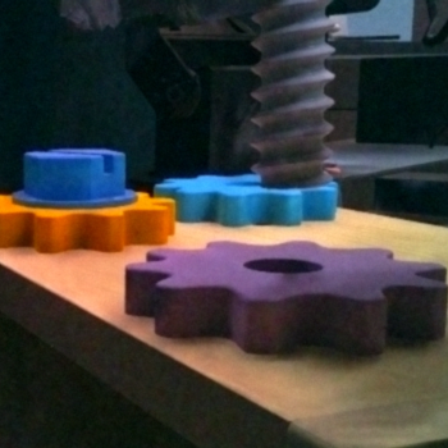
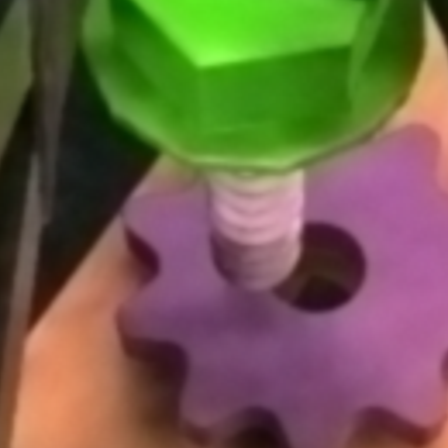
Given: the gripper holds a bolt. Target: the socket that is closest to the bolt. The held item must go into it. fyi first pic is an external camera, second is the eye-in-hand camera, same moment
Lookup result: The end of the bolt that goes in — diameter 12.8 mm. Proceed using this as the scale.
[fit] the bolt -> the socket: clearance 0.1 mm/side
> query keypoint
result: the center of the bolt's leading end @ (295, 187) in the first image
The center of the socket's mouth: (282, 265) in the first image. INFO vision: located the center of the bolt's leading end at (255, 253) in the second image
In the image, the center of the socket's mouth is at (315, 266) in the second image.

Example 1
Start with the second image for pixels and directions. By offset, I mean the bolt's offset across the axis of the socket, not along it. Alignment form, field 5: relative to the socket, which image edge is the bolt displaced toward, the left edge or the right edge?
Left edge

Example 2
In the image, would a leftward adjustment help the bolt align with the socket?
No

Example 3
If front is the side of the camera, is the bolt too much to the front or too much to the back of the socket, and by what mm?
Too much to the front, 5.3 mm.

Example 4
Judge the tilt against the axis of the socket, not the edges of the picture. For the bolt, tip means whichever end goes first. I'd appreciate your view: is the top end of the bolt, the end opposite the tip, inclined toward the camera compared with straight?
No
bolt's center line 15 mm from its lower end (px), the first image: (296, 93)
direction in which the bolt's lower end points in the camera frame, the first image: [0.05, 0.98, 0.18]
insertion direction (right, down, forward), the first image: [0.02, 0.98, 0.21]
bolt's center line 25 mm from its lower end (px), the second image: (254, 149)
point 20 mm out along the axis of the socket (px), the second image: (320, 197)
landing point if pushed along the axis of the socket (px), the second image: (255, 301)
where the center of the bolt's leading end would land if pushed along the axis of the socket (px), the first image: (291, 276)

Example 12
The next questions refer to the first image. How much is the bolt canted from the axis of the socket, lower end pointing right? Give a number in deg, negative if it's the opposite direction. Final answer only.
2
